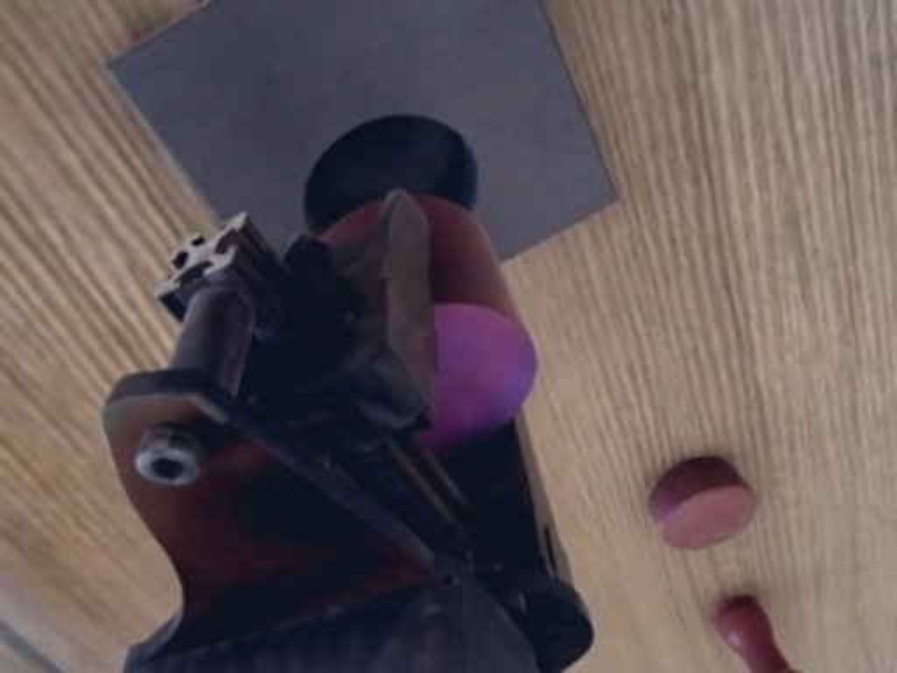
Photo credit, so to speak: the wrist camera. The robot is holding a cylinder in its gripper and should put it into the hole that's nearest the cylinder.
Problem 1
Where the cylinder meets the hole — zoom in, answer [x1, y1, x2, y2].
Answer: [140, 0, 580, 440]
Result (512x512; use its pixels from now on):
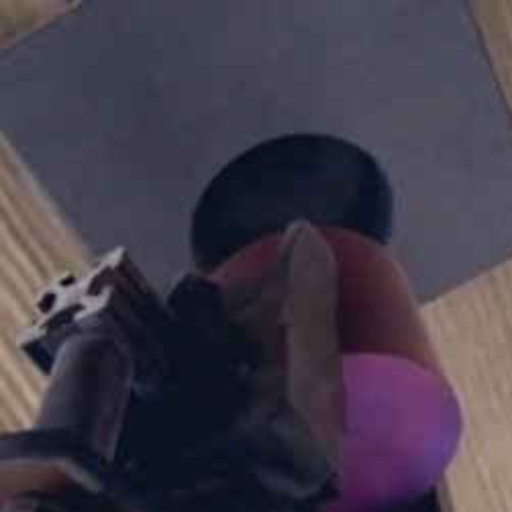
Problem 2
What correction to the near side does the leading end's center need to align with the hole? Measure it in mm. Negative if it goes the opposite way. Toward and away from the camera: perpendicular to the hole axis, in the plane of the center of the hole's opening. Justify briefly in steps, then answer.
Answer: Leading end at (298,316), hole at (294,229)
Gap along the axis ≈ 35.4 mm
Pushed straight in, it lands at (282,248)
Its miss has a component of 15.2 px to the far side
Scale that way ≈ 4.32 px/mm
Offset = 15.2 / 4.32 = 3.5 mm
Answer: +3.5
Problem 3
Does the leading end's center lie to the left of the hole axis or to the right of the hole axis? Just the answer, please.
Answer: Left
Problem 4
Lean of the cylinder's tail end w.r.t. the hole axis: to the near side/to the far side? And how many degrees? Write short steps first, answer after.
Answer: If it were straight, the cylinder would be seen about 26° from end-on
It's seen about 32° from end-on
Its tail end leans 32 - 26 = 6° to the far side, so its leading end points to the near side
Answer: 6° to the far side
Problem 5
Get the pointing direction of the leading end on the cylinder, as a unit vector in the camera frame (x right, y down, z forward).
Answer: [-0.18, -0.58, 0.79]
